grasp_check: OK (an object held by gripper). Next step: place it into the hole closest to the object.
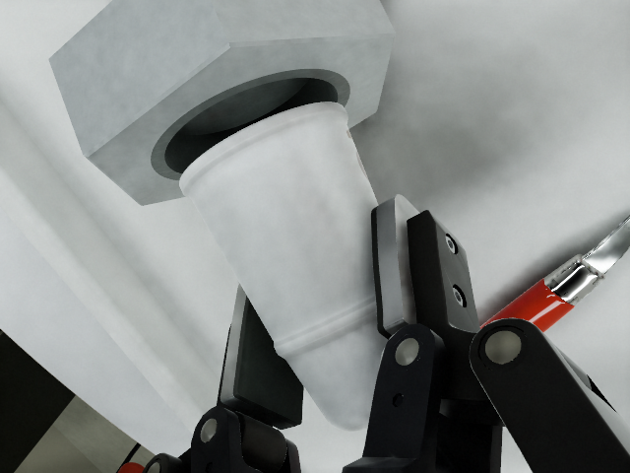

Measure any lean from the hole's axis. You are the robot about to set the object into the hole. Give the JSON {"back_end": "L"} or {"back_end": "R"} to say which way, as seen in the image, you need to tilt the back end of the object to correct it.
{"back_end": "L"}

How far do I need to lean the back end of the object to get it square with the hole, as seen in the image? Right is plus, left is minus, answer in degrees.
-3°

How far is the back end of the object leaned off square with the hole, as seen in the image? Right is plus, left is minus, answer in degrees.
3°

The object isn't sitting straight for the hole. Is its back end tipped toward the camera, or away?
Away

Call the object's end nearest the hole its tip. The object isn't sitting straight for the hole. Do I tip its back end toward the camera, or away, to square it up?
Toward

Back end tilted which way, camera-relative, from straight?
Away from the camera.
